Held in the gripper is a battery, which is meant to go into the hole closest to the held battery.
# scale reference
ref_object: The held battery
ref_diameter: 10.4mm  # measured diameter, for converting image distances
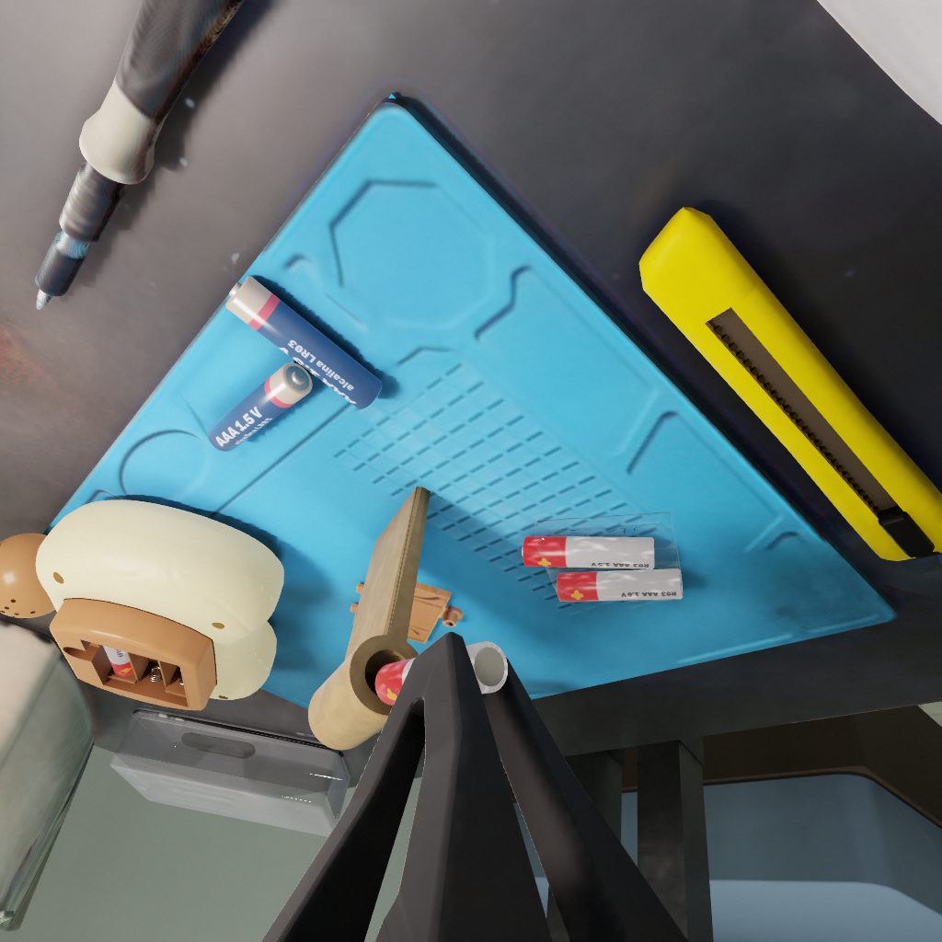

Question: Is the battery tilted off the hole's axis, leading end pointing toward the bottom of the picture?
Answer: no
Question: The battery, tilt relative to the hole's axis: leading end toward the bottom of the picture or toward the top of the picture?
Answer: up
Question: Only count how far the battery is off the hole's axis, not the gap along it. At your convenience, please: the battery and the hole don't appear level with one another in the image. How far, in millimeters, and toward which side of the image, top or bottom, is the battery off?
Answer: Toward the bottom, 3.8 mm
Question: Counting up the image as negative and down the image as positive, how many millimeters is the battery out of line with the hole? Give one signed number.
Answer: +3.8 mm
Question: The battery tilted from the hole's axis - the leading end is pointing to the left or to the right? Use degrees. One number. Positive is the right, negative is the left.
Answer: -9
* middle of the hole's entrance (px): [388, 673]
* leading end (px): [390, 684]
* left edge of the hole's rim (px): [364, 670]
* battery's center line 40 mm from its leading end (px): [479, 668]
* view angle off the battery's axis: 29°
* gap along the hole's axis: 3.3 mm
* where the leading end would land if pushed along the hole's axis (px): [385, 687]
